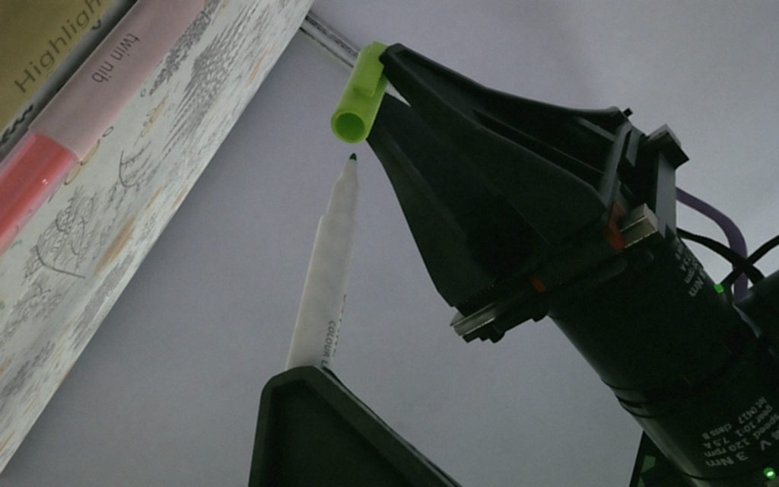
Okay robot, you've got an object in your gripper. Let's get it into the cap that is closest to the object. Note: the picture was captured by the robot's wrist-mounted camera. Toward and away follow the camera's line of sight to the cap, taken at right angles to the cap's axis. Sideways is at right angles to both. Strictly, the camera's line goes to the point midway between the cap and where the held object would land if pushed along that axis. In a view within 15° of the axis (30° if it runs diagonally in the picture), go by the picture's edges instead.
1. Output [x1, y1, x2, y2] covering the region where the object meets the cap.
[270, 80, 450, 260]
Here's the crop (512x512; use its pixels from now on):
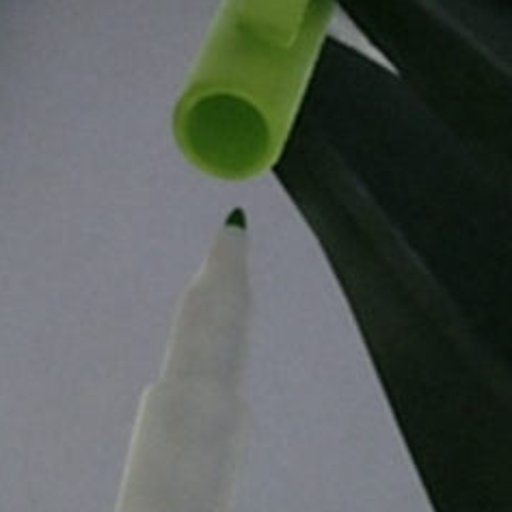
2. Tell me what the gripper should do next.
Tilt the object's back end 8 degrees to the left and 16 degrees toward the viewer, pivoting on its leading end. Shift the object 4 mm to the left and 6 mm toward the viewer. Then guide it straight in.
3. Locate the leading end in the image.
[239, 208]
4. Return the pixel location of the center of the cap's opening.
[226, 132]
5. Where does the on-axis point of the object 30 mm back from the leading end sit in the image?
[184, 466]
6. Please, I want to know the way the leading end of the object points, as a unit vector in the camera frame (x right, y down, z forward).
[0.13, -0.86, 0.49]
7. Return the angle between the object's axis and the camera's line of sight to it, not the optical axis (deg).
52 degrees
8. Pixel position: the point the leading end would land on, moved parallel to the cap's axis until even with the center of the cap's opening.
[243, 197]
